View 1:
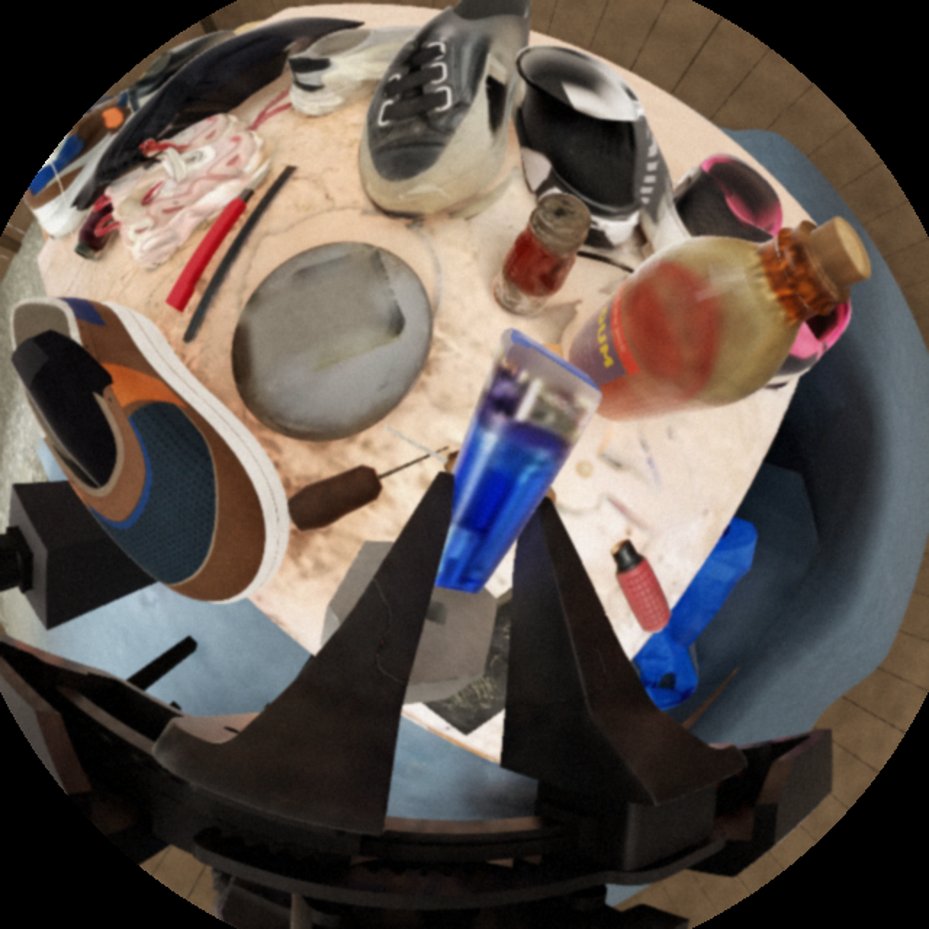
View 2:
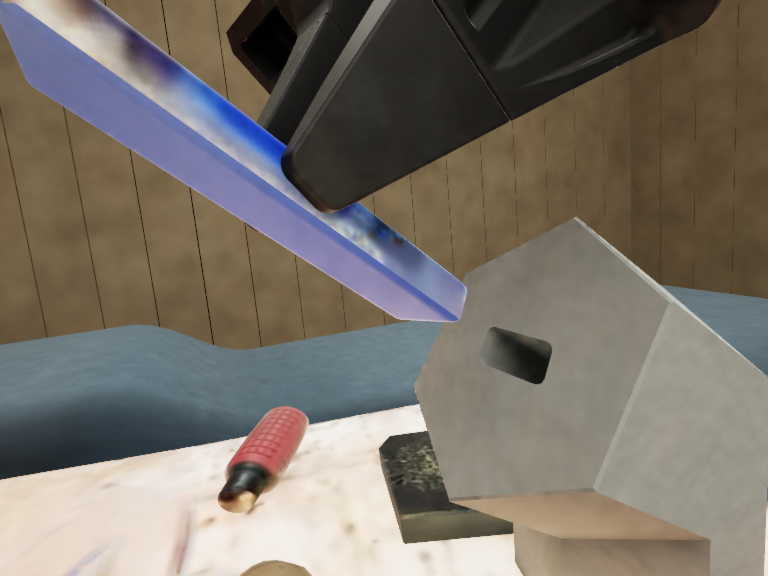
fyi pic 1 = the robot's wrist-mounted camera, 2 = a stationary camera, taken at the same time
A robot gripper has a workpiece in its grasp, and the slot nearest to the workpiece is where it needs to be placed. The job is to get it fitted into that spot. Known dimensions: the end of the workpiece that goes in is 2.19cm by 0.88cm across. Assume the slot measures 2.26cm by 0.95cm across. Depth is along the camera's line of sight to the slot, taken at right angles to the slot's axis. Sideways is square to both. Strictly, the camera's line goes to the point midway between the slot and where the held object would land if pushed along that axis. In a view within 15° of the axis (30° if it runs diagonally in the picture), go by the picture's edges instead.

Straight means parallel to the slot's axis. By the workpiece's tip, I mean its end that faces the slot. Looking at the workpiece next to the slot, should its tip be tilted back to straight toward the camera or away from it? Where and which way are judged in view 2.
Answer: Its tip should be tilted back toward the camera.
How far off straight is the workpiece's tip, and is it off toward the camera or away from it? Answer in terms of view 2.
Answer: 5°, away from the camera
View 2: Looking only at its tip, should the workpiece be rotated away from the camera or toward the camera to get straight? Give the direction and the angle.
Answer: Toward the camera, 5°
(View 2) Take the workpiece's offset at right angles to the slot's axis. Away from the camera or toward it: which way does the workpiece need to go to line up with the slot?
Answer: toward
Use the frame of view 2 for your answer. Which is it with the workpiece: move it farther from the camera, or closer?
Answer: Move it closer to the camera, 3 mm.
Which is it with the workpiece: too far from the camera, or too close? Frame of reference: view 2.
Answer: Too far from the camera, 3 mm.
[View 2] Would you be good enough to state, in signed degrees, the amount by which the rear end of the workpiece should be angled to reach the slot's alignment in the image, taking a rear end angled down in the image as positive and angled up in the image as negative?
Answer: +4°
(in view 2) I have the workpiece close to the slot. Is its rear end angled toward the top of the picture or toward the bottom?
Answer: Top
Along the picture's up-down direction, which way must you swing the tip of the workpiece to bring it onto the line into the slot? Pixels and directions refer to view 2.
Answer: Upward
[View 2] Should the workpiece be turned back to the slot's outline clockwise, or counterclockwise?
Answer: clockwise
